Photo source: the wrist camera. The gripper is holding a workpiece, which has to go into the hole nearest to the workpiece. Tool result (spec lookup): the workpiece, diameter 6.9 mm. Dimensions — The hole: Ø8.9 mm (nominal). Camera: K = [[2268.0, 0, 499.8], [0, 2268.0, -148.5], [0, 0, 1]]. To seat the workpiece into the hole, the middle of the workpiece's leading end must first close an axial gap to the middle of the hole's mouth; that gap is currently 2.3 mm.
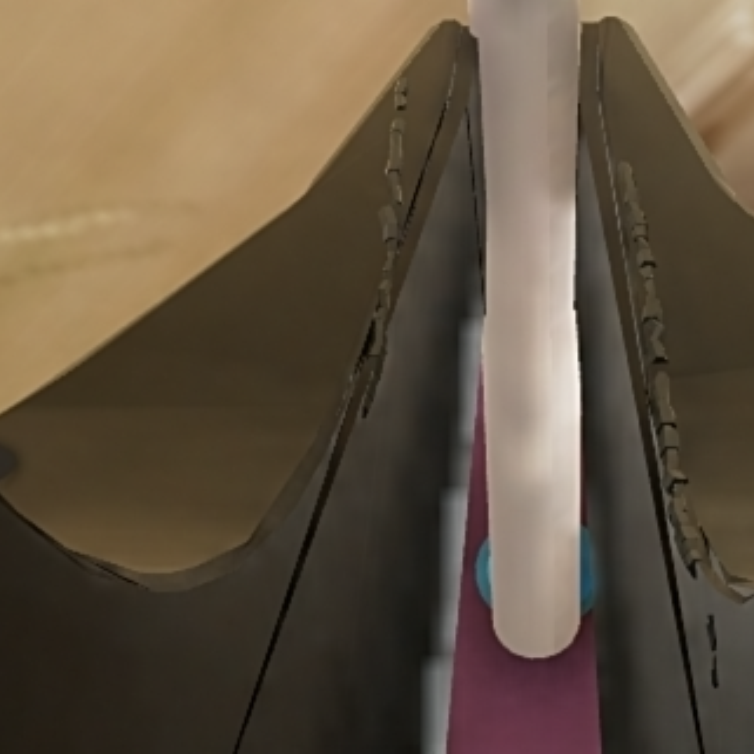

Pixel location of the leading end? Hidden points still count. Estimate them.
[536, 621]

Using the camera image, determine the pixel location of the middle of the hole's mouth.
[541, 569]

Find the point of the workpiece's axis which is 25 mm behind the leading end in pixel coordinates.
[532, 421]

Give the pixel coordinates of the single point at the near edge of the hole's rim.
[542, 618]

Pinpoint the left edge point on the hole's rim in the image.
[487, 570]

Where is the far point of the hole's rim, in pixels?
[539, 522]

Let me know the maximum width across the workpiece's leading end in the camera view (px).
87

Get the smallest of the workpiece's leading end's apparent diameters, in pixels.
76

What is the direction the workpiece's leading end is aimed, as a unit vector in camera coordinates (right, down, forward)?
[0.02, 0.80, 0.60]

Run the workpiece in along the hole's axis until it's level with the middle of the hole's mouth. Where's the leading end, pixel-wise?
[536, 637]

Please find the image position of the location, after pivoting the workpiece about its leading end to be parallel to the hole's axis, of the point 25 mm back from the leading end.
[530, 436]

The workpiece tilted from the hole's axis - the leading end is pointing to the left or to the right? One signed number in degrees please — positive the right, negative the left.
0

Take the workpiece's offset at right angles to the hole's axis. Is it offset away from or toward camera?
Toward

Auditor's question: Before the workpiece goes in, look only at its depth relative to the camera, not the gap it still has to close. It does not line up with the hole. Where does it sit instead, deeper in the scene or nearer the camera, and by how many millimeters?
Nearer the camera, 6.2 mm

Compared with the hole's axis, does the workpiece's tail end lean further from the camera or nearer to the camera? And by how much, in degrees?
3 deg further
